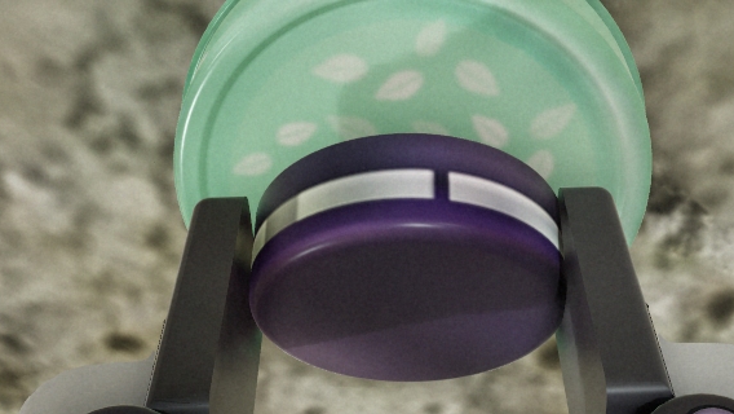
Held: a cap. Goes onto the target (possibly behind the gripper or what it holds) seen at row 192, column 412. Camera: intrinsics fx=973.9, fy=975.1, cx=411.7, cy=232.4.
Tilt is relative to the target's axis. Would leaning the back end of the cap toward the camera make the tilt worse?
No

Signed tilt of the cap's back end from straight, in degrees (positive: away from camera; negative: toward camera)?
+22°

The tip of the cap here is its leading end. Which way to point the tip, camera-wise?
Away from the camera.

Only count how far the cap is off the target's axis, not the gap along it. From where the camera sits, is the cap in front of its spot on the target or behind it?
in front
